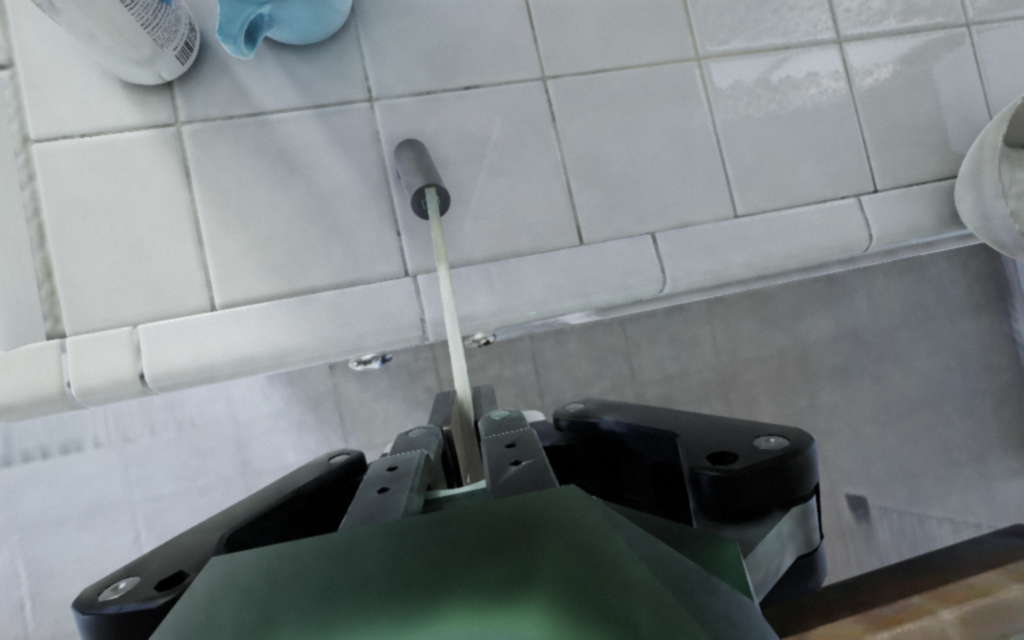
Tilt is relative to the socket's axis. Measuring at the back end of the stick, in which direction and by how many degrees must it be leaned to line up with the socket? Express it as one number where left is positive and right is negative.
-8°
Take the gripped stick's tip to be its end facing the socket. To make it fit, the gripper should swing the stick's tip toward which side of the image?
Left
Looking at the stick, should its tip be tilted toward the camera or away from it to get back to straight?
away
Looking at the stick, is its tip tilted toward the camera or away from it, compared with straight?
toward
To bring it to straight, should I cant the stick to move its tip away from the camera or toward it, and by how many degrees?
Tip away from the camera, 6°
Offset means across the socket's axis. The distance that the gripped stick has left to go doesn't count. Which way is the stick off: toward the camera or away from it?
Toward the camera, 9.0 mm.
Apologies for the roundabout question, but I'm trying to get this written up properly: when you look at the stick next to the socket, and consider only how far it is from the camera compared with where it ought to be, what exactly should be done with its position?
Move it farther from the camera
